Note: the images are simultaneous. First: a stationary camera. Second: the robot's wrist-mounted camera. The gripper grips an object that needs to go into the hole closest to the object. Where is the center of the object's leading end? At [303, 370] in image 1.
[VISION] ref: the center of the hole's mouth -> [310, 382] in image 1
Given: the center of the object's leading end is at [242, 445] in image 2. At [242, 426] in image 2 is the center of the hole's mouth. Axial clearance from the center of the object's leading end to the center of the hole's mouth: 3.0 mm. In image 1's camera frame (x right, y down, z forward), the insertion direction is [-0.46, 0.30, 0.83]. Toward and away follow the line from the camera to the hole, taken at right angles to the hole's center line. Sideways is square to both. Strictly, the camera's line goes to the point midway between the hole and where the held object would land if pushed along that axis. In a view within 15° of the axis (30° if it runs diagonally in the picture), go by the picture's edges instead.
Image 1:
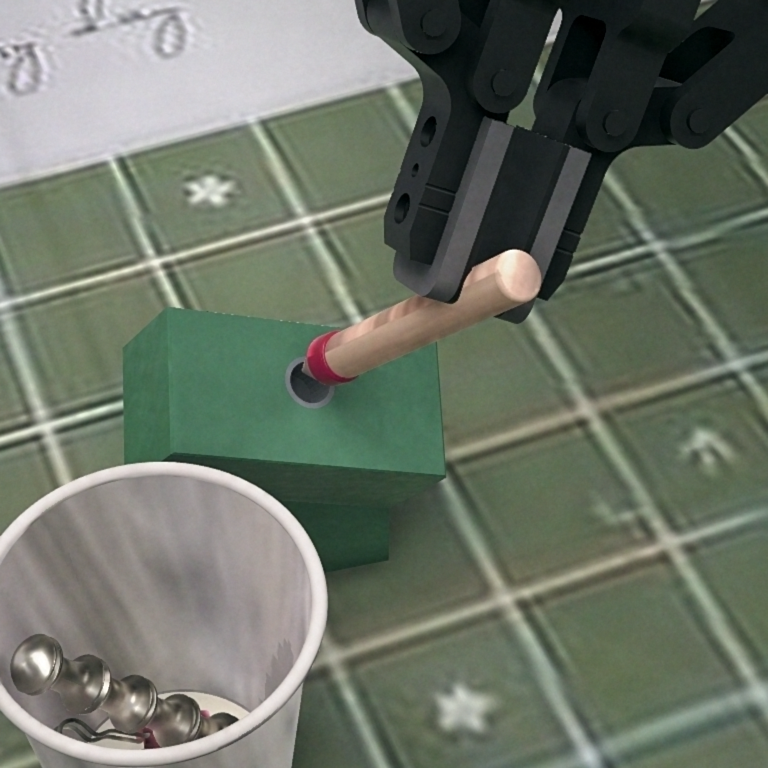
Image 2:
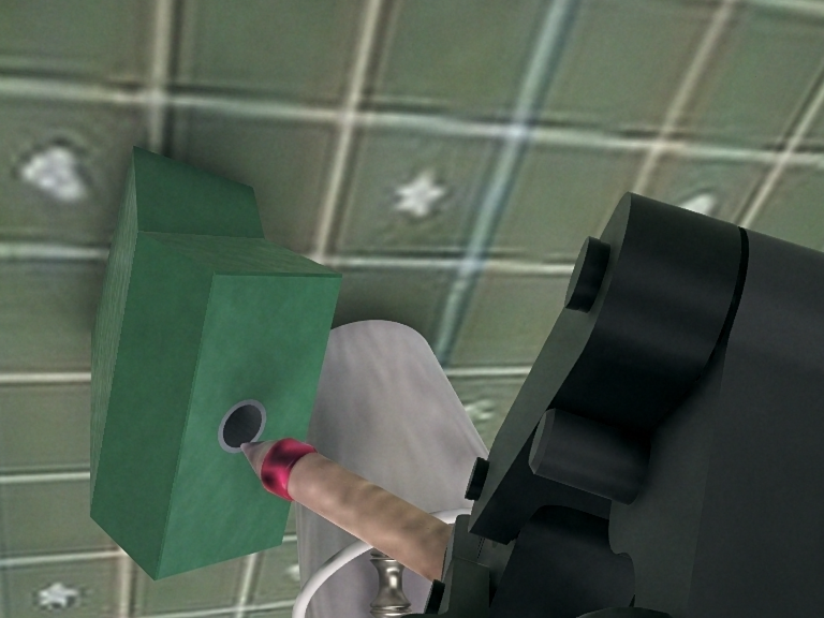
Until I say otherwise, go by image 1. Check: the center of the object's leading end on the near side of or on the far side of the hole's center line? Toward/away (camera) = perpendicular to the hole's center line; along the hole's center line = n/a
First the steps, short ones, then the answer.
Image 1: leading end at [303, 370], hole at [310, 382]
Image 2: leading end at [242, 445], hole at [242, 426]
Let g be the gap along the axis, d the offset away from image 1's camera, and s the offset downward in image 1
s ≈ -3.1 mm
In image 1 it looks 0.4 mm out along the axis: 0.52 g + 0.85 d + 0.01 s = 0.4
In image 2 it looks 2.3 mm out along the axis: 0.71 g - 0.66 d + 0.23 s = 2.3
Solving: g = 3.0 mm, d = -1.3 mm
Answer: Near side

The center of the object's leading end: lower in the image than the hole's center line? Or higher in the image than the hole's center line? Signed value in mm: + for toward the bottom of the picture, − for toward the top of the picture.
-3.1

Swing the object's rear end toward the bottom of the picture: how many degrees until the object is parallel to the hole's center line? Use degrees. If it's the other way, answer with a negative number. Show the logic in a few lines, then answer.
Leading end at [303, 370]
50 mm back along its center line: [411, 323]
If it were straight, that would be at [403, 297]
The difference has a component of 25.9 px toward the bottom of the picture
At about 4.71 px/mm, that's 25.9 / 4.71 = 5.5 mm
Its rear end leans asin(5.5 / 50) = 6° that way, so its leading end points toward the top of the picture
Answer: -6
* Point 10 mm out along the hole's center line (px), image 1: [328, 369]
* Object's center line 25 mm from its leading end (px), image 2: [325, 490]
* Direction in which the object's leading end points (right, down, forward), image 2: [-0.79, -0.29, 0.55]
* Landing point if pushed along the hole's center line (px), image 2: [234, 439]
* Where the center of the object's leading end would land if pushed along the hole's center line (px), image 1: [298, 374]
